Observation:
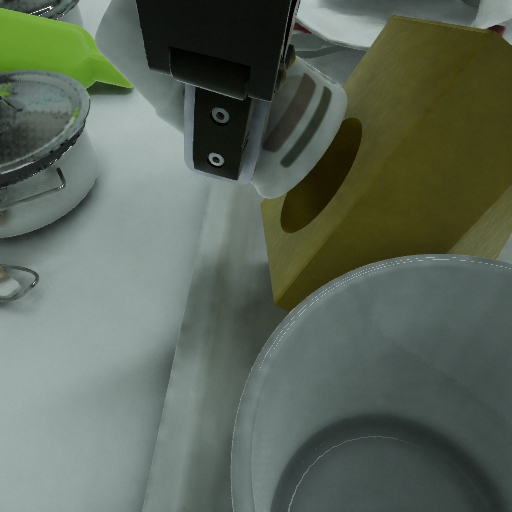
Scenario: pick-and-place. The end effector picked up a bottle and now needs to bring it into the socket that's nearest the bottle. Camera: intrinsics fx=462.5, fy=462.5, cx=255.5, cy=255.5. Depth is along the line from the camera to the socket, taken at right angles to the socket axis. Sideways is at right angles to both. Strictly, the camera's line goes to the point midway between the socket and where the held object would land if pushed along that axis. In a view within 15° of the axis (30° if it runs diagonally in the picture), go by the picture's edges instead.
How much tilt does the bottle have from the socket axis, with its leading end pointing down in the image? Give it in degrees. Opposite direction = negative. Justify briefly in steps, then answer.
Leading end at (301, 144)
50 mm back along its center line: (174, 47)
If it were straight, that would be at (168, 57)
The difference has a component of 11.6 px up in the image
At about 3.48 px/mm, that's 11.6 / 3.48 = 3.3 mm
Its tail end leans asin(3.3 / 50) = 4° that way, so its leading end points down in the image
Final answer: 4
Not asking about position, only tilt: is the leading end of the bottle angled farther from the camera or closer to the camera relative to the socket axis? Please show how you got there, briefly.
If it were straight, the bottle would be seen about 74° from end-on
It's seen about 71° from end-on
Its tail end leans 74 - 71 = 3° closer to the camera, so its leading end points farther from the camera
Final answer: Farther
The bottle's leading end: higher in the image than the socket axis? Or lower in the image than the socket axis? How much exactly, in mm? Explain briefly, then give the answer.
Leading end at (301, 144), socket at (317, 175)
Gap along the axis ≈ 10.9 mm
Pushed straight in, it lands at (327, 161)
Its miss has a component of 17.1 px up in the image
Scale that way ≈ 2.98 px/mm
Offset = 17.1 / 2.98 = 5.7 mm
Final answer: 5.7 mm higher
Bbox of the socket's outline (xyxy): [280, 117, 361, 233]
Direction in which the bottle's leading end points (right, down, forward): [0.79, 0.48, 0.37]
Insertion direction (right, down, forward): [0.84, 0.45, 0.31]
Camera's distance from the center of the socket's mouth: 16.4 cm
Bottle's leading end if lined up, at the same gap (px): (292, 159)
